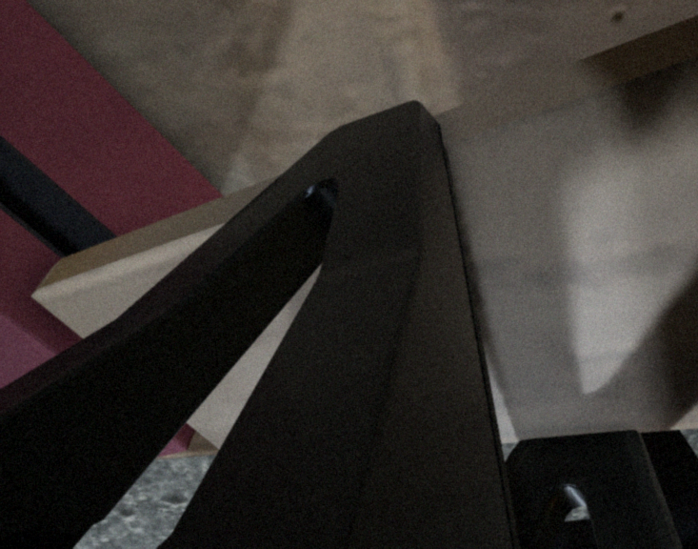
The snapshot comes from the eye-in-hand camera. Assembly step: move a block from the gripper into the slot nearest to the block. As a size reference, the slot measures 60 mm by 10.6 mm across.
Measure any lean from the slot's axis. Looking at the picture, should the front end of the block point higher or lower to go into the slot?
lower

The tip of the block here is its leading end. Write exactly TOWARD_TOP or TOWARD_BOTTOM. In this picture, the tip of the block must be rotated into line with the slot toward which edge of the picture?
TOWARD_BOTTOM

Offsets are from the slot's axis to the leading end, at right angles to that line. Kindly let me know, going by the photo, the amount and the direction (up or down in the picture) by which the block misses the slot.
Down, 29.5 mm

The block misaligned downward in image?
Yes
